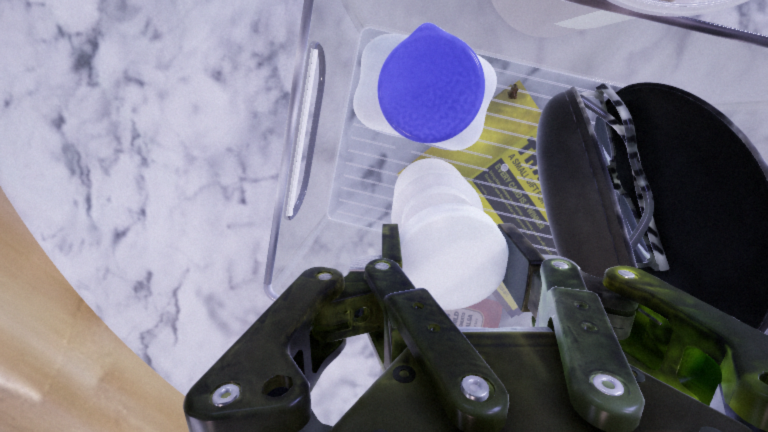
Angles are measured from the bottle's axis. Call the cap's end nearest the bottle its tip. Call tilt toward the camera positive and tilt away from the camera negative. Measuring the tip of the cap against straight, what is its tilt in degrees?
+10°
